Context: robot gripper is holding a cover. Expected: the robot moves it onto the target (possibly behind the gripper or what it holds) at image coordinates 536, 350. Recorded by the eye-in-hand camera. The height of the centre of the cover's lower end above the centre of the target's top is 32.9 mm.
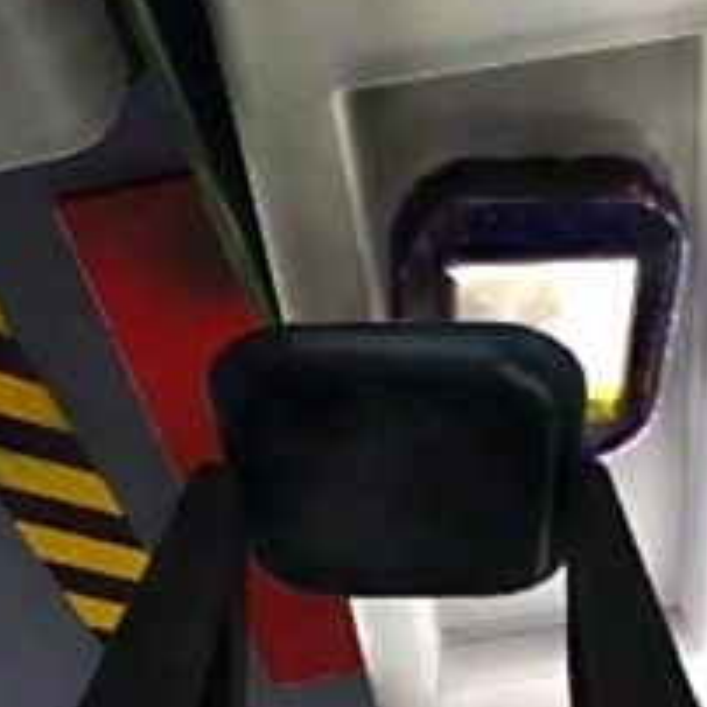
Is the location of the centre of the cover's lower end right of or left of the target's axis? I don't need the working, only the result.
Left
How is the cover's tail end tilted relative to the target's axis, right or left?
Left
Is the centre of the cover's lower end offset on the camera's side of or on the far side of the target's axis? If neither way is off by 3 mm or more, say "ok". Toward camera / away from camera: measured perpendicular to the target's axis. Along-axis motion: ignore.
Camera's side
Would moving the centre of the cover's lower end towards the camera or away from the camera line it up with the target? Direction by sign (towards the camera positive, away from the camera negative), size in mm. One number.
-14
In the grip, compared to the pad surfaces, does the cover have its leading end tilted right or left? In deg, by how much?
0°
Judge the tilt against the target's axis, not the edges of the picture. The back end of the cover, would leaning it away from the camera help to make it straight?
No
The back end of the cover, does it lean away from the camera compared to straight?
Yes
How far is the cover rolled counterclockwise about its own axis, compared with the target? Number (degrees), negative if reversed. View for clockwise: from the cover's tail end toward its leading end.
2
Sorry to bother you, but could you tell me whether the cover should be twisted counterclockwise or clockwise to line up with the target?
Clockwise
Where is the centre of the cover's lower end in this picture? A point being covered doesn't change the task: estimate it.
(403, 469)
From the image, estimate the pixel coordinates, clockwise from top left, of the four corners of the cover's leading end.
(186, 322), (595, 317), (570, 583), (257, 586)
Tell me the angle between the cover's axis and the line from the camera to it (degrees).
52
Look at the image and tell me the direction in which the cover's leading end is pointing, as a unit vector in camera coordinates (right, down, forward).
[0.00, -0.81, 0.59]
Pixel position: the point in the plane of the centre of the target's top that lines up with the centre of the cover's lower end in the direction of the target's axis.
(384, 288)
